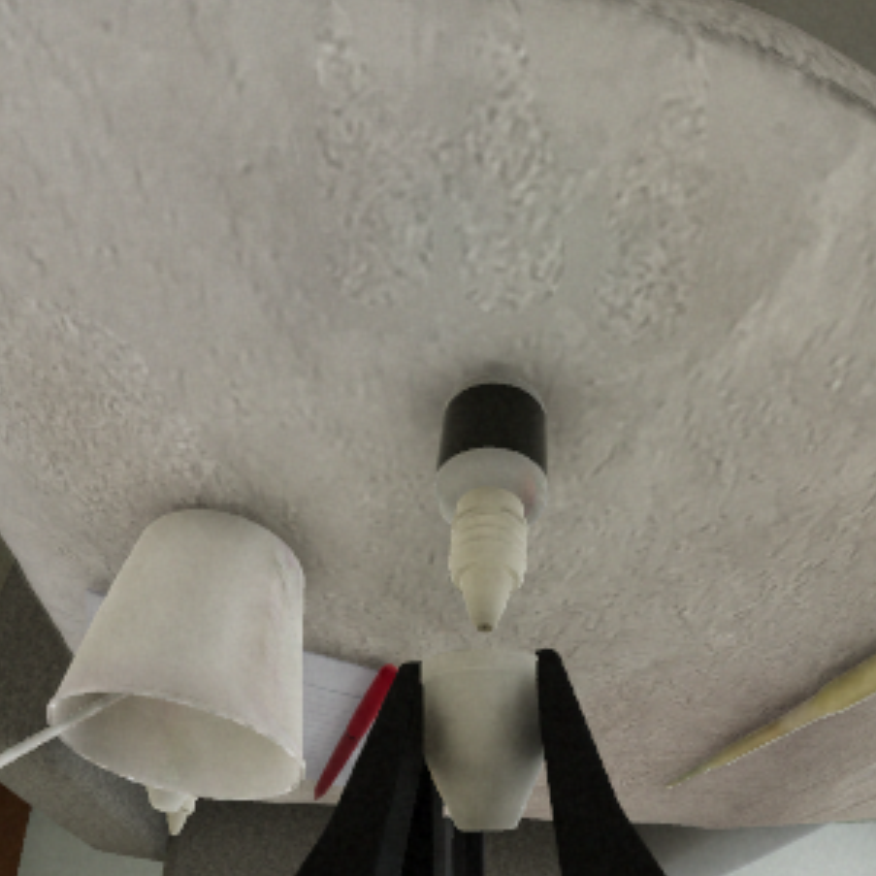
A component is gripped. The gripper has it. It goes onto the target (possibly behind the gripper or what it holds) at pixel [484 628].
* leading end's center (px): (482,665)
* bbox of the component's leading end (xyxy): [420, 647, 543, 680]
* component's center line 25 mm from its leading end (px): (486,825)
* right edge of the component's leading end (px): (543,663)
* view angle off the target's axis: 57°
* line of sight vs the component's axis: 75°

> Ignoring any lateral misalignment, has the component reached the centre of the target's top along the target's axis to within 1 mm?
no
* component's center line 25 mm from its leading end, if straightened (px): (481,818)
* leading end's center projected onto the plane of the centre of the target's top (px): (482,627)

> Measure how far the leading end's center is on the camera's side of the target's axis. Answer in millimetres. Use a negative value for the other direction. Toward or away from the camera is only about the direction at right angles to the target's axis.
0

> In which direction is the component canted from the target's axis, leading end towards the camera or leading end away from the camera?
towards
